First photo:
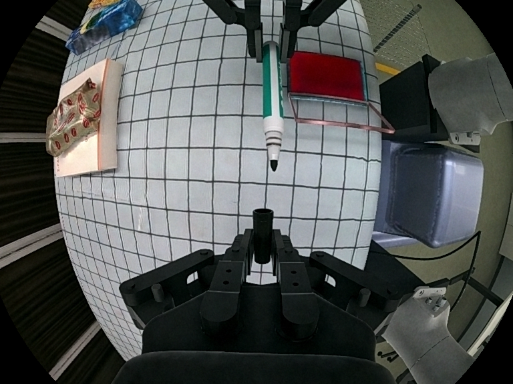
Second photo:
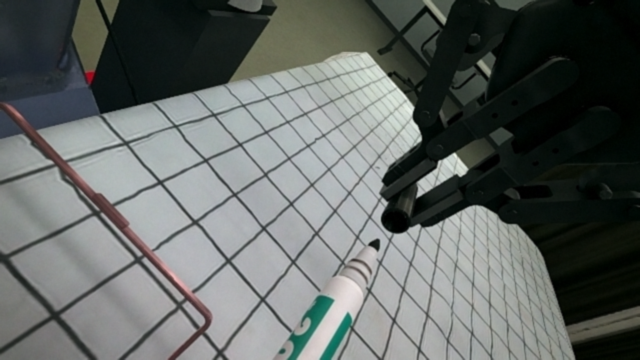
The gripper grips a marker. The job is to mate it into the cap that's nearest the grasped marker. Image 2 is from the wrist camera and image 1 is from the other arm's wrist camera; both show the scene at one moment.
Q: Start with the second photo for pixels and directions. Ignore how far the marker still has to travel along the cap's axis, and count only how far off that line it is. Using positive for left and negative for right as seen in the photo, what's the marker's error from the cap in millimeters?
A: +4.5 mm
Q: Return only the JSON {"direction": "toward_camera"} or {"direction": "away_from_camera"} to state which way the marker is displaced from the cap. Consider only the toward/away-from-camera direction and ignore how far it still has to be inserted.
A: {"direction": "toward_camera"}
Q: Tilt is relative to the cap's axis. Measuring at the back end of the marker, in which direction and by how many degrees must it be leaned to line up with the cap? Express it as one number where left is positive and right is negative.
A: -8°
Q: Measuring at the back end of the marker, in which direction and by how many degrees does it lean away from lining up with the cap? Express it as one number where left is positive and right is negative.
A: +8°
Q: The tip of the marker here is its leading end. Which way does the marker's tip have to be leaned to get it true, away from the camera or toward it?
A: Away
